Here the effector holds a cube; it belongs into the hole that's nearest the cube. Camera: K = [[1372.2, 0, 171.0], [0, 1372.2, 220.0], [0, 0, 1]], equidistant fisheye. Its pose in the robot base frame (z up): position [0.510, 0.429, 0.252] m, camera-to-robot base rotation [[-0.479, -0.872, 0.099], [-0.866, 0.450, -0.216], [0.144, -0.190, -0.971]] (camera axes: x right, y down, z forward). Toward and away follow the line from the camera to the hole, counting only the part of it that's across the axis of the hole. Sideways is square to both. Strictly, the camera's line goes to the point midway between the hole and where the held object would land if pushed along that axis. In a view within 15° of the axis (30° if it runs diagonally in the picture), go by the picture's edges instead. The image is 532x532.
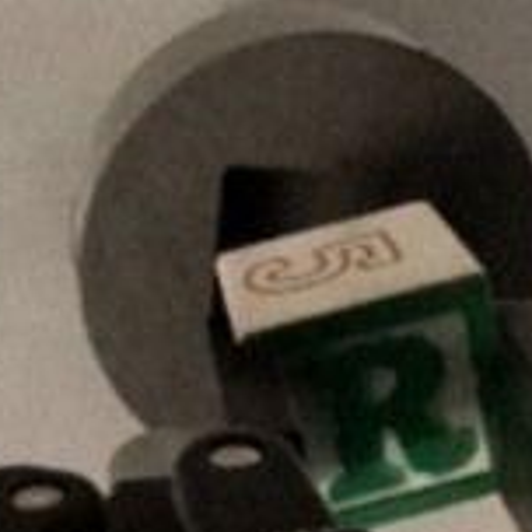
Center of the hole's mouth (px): (321, 273)
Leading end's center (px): (344, 325)
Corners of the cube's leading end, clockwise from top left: (212, 254), (427, 197), (467, 391), (263, 446)
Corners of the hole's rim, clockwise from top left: (221, 164), (438, 174), (414, 374), (206, 369)
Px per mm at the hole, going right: 6.8
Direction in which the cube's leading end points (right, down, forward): [-0.04, -0.28, 0.96]
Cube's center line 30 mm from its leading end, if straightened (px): (389, 413)
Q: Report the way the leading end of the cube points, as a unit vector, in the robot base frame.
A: [0.36, -0.30, -0.88]
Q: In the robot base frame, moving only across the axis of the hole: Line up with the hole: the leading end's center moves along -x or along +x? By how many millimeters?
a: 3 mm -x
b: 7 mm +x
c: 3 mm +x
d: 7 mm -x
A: c
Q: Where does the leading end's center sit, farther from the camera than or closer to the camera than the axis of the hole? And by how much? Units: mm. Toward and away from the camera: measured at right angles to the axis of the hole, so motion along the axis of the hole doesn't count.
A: Farther, 3 mm
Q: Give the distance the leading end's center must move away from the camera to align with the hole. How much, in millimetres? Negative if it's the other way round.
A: -3
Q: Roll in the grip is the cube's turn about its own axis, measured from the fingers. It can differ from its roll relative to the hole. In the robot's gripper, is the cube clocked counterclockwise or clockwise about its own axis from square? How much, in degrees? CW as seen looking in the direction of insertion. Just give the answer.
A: Counterclockwise, 13°
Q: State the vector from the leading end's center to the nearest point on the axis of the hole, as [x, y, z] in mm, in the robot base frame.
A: [3.1, -0.3, 1.4]
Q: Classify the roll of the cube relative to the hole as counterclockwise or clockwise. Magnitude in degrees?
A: Counterclockwise, 18°
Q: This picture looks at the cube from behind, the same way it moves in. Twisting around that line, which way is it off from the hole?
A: Counterclockwise.
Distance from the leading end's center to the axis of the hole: 3 mm
